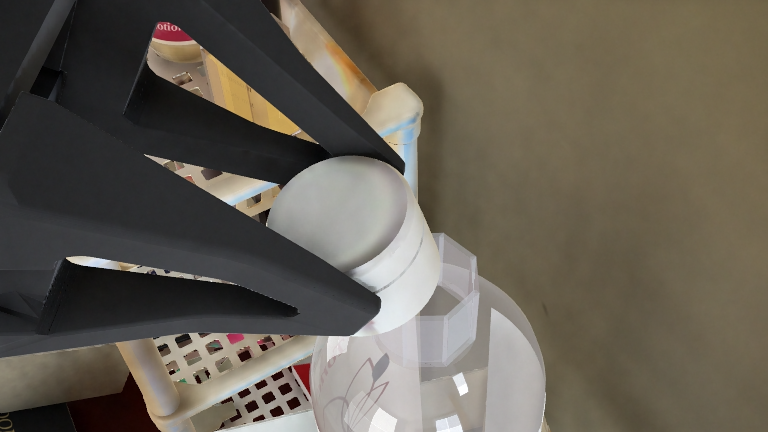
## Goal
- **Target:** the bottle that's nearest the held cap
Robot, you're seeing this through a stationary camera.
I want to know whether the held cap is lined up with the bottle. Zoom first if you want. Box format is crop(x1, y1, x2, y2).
crop(230, 92, 570, 432)
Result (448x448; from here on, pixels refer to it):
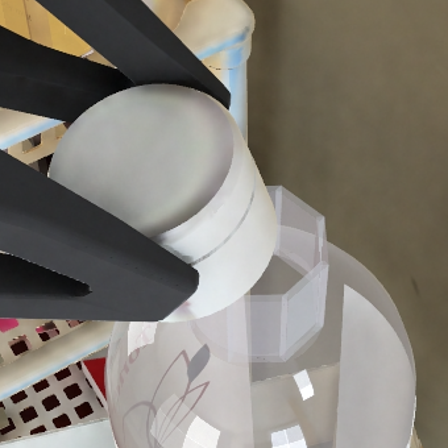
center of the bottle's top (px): x=255, y=241
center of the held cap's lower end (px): x=184, y=237
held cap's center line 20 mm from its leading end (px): x=151, y=170
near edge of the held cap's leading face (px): x=185, y=321
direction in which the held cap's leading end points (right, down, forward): [0.25, 0.58, 0.78]
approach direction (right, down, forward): [0.02, 0.63, 0.77]
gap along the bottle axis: 7 mm
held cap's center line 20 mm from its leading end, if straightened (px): x=180, y=163
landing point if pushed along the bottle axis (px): x=185, y=260
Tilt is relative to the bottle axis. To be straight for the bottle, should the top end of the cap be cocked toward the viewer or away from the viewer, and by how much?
Away from the viewer, 3°
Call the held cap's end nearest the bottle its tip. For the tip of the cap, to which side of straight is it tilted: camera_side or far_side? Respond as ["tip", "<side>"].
["tip", "far_side"]
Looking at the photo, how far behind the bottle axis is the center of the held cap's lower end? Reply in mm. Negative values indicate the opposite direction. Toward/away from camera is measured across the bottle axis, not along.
-4
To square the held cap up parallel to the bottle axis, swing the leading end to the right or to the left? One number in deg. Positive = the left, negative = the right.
13
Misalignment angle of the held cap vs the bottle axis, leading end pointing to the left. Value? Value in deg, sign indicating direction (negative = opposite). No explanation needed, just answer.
-13
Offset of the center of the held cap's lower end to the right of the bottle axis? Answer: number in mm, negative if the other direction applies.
-12
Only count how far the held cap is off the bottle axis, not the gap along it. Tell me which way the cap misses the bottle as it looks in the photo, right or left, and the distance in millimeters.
Left, 12 millimeters
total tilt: 13°
